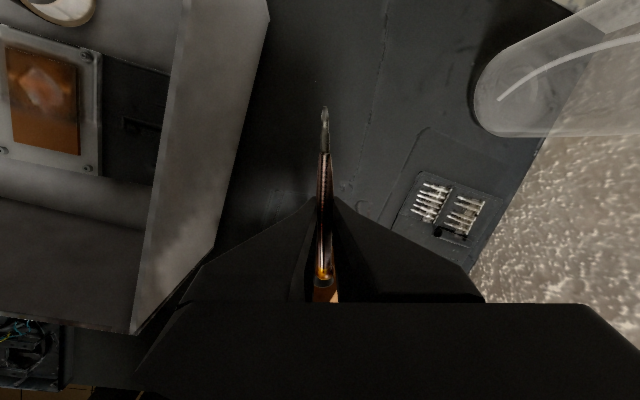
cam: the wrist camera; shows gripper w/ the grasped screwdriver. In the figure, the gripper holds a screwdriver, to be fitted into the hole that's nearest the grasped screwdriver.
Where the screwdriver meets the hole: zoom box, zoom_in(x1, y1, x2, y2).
zoom_in(270, 190, 390, 310)
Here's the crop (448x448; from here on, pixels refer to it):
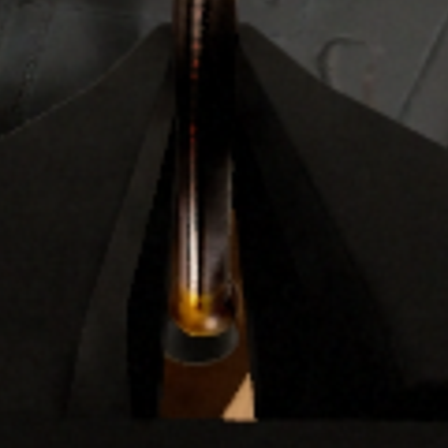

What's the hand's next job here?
Swing the screwdriver's back end 19° away from the viewer, pivoting on its leading end. Shift the screwdriver 1.6 mm to the left and 1.7 mm toward the viewer. Then guide it straight in.

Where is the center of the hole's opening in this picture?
[196, 336]

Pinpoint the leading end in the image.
[204, 308]

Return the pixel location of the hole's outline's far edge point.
[196, 312]

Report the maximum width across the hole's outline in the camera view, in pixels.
76

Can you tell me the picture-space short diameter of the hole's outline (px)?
50

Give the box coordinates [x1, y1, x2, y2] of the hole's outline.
[158, 312, 234, 362]

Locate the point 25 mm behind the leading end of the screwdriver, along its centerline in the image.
[204, 217]

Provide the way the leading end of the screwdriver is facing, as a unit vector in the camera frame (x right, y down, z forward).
[0.01, 0.83, 0.55]

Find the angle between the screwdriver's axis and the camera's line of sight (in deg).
36

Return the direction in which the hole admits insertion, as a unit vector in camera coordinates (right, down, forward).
[0.02, 0.97, 0.25]

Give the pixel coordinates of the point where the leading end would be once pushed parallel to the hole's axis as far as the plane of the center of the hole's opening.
[204, 330]
